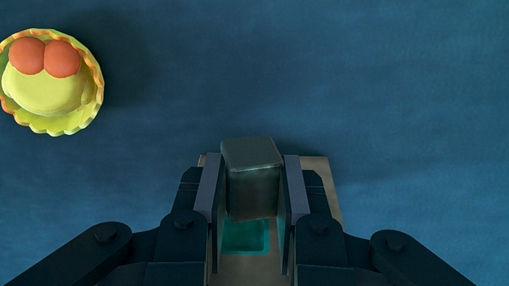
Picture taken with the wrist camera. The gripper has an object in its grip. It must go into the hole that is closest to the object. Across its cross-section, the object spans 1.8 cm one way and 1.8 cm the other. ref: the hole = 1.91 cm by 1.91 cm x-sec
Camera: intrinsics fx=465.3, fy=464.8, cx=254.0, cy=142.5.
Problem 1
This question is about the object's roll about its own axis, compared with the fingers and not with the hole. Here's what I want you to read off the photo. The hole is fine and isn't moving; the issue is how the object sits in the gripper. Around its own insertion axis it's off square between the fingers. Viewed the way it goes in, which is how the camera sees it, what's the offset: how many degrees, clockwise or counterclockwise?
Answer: 15 degrees counterclockwise
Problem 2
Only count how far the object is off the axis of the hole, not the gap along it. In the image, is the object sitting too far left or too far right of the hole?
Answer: Right
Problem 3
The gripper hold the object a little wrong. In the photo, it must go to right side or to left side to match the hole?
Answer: Left side
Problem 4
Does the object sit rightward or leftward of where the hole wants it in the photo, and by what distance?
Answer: Rightward, 4 mm
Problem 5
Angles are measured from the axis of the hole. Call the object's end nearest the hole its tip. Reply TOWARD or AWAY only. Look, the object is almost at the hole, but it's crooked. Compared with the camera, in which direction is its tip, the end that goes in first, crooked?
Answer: AWAY
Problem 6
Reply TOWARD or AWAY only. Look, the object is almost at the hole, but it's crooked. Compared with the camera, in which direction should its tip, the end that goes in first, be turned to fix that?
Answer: TOWARD
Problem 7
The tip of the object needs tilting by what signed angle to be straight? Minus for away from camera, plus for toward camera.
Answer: +6°
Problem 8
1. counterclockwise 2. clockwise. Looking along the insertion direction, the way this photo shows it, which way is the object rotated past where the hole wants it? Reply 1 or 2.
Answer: 1
